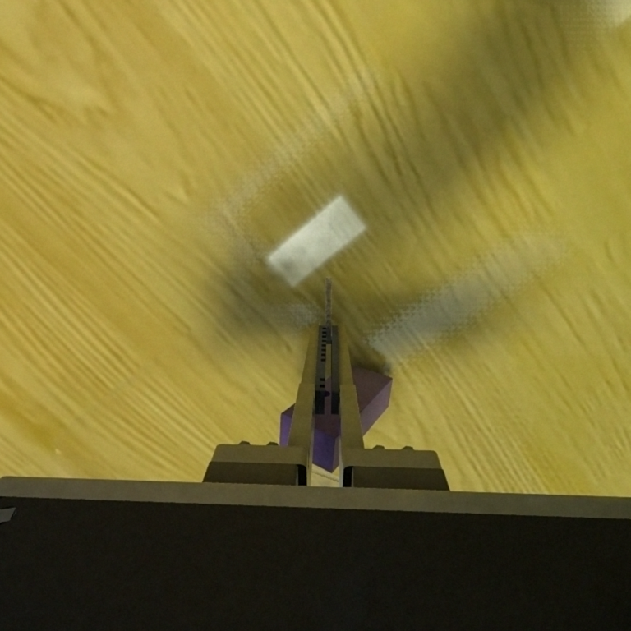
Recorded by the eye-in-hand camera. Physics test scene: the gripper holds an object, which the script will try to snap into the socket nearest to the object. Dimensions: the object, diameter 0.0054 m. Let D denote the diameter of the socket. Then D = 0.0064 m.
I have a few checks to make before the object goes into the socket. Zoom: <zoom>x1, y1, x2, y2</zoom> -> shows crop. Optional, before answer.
<zoom>250, 280, 390, 420</zoom>
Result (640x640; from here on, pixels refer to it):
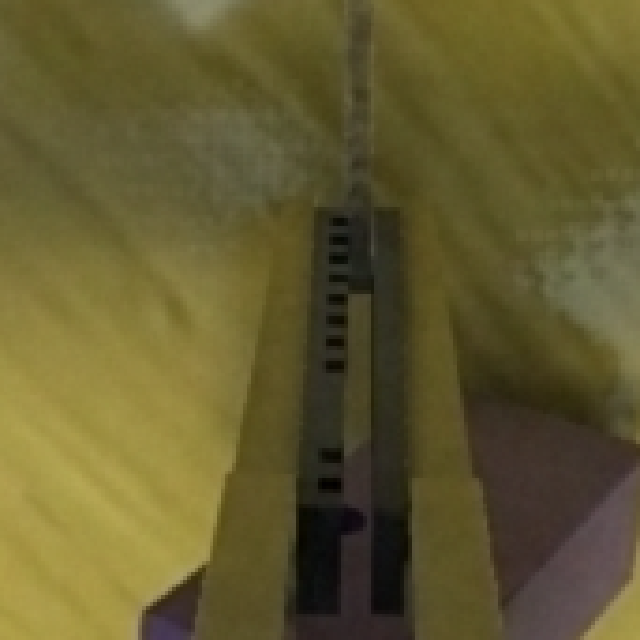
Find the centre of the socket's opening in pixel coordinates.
(340, 519)
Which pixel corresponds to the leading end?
(356, 287)
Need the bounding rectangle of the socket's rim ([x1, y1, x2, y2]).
[312, 505, 367, 534]
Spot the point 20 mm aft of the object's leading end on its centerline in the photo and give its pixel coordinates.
(358, 126)
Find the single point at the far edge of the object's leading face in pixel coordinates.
(357, 275)
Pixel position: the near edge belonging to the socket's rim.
(339, 534)
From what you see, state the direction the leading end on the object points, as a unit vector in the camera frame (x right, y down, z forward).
[0.01, 0.90, 0.43]
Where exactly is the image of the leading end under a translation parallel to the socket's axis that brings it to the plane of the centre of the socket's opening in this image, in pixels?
(338, 503)
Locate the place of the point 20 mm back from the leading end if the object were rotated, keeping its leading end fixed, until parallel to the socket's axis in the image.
(370, 119)
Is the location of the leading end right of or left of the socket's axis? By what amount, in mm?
0.4 mm left
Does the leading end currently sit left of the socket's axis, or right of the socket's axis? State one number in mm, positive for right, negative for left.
-0.4
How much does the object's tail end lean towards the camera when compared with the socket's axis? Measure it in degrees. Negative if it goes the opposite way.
7
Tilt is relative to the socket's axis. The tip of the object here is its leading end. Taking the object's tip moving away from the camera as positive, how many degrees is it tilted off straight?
7°
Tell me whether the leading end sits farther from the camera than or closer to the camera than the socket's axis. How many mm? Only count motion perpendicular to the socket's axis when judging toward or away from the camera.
3.5 mm farther
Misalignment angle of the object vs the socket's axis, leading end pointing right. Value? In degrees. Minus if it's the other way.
4
